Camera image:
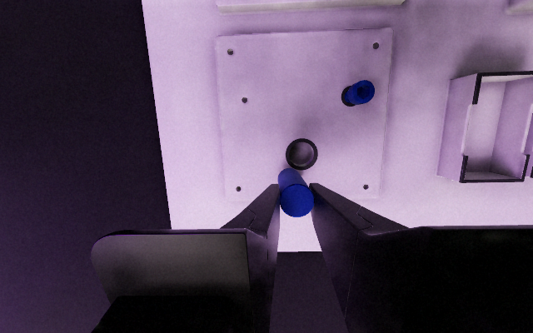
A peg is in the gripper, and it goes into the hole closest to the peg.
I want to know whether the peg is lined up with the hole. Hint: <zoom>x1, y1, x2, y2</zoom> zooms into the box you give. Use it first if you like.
<zoom>260, 120, 380, 240</zoom>
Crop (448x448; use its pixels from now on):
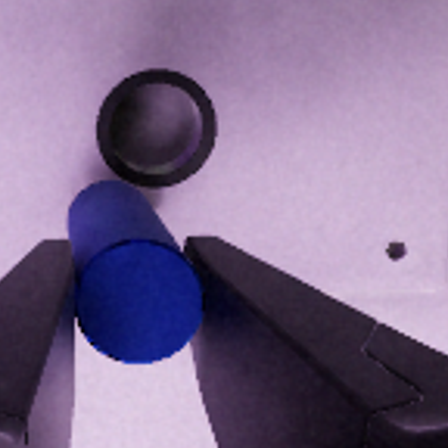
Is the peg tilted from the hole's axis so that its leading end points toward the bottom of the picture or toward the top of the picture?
Down
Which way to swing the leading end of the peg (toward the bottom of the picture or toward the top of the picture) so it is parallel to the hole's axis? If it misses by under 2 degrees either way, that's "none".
Up
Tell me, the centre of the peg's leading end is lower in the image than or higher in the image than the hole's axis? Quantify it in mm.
17.0 mm lower
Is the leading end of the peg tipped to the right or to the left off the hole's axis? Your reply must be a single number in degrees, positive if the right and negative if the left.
0
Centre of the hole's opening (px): (156, 129)
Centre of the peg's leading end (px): (109, 222)
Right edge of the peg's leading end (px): (153, 222)
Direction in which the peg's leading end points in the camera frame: [0.04, -0.14, 0.99]
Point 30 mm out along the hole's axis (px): (183, 159)
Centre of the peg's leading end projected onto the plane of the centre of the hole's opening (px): (108, 218)
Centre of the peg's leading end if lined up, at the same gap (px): (158, 131)
